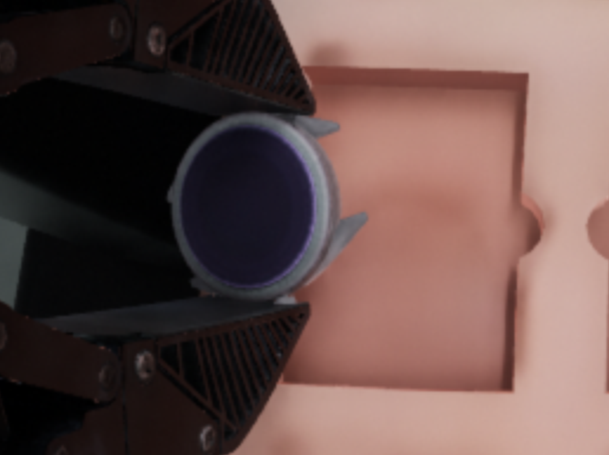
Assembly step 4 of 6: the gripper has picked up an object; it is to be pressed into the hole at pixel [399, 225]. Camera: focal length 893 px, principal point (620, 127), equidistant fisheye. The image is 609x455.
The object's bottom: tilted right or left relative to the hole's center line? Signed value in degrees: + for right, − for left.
14
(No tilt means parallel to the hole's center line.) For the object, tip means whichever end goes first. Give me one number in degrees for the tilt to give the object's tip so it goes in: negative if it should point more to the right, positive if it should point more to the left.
+14°
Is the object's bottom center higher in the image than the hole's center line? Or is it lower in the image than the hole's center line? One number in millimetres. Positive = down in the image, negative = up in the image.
-0.2
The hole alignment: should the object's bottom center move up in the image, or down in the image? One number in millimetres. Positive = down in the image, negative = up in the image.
0.2
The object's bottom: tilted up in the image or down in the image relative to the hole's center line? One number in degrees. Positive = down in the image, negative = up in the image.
-9
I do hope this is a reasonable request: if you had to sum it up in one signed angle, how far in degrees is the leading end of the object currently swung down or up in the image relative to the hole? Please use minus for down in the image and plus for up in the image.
+9°
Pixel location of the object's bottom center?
(266, 207)
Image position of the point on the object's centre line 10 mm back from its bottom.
(244, 206)
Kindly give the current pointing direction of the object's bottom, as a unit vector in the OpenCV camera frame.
[0.11, 0.11, 0.99]
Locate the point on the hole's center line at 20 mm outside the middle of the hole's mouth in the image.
(390, 211)
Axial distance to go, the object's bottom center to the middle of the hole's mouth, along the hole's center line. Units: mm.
Unclear from nearly end-on: roughly 7 to 30 mm. A side view would settle it.
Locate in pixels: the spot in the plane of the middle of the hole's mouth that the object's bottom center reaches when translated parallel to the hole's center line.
(282, 219)
